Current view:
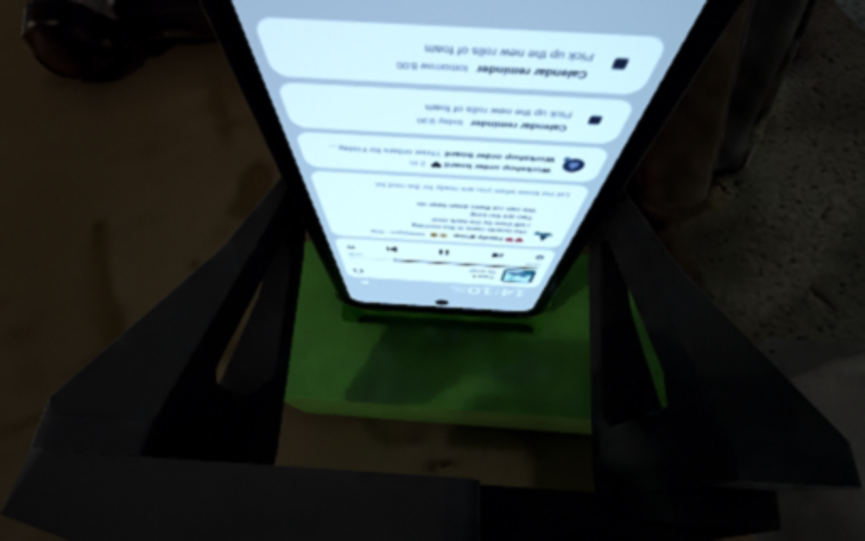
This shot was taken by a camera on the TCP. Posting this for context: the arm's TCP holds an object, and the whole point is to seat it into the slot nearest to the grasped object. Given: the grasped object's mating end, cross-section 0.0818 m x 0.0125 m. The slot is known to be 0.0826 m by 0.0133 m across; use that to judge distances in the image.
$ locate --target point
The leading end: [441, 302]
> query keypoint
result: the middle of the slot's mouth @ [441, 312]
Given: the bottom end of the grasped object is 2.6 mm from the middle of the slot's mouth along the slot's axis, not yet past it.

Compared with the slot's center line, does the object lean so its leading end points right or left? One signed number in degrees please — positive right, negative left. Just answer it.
-3

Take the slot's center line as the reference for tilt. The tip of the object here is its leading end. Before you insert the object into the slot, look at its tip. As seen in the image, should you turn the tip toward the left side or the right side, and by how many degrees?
The right side, 3 degrees

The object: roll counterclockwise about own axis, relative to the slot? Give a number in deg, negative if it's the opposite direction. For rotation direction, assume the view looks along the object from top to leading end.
1

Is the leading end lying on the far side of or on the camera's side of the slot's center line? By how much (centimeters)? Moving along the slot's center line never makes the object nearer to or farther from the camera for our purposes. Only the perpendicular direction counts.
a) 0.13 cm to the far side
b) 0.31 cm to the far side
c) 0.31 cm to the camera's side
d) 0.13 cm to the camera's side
b

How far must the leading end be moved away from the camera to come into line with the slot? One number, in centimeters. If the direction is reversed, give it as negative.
-0.31

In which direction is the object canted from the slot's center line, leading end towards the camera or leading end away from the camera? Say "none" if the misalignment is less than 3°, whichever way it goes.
none
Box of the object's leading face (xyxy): [357, 285, 524, 321]
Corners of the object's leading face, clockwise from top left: [361, 285], [523, 294], [524, 321], [357, 311]
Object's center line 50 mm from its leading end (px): [444, 245]
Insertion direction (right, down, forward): [0.05, 0.41, 0.91]
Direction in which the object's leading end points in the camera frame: [0.00, 0.42, 0.91]
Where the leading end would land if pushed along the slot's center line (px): [441, 304]
